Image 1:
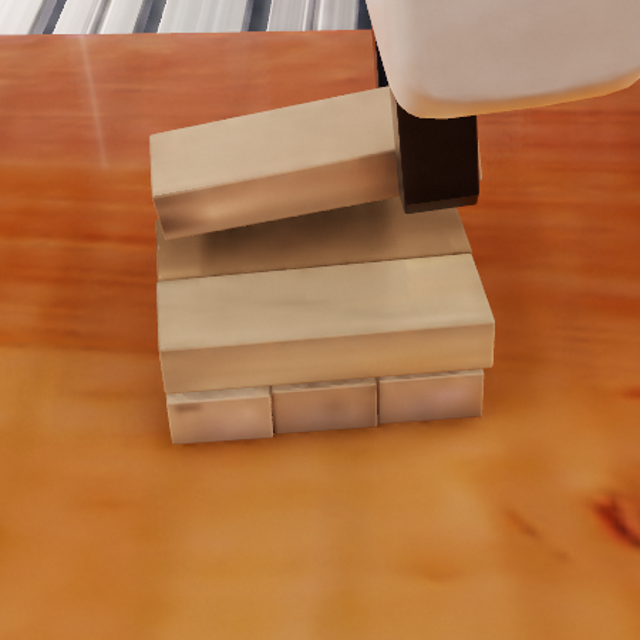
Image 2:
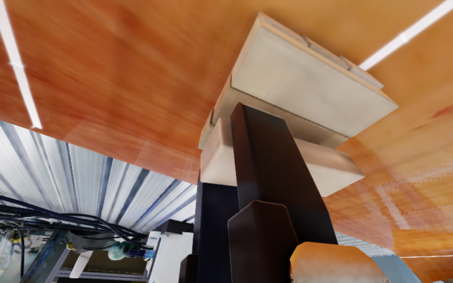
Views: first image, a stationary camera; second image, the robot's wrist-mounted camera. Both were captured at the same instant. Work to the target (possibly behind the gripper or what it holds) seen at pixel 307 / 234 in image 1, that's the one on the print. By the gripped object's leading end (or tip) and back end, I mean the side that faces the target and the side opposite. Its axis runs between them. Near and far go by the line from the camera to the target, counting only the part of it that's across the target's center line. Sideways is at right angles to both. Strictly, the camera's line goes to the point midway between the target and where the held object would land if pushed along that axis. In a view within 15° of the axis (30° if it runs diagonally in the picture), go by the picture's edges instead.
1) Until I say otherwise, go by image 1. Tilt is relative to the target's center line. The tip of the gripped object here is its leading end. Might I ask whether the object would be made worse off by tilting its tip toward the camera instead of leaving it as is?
No

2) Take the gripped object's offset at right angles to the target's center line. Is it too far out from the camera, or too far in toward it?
Too far out from the camera, 3 mm.

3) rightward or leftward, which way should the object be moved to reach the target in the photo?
leftward

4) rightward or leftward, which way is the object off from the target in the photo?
rightward

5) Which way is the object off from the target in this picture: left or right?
right

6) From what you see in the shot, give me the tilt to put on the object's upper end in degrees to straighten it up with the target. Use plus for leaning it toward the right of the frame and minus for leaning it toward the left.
7°

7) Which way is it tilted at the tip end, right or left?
right

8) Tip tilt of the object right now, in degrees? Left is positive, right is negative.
-7°
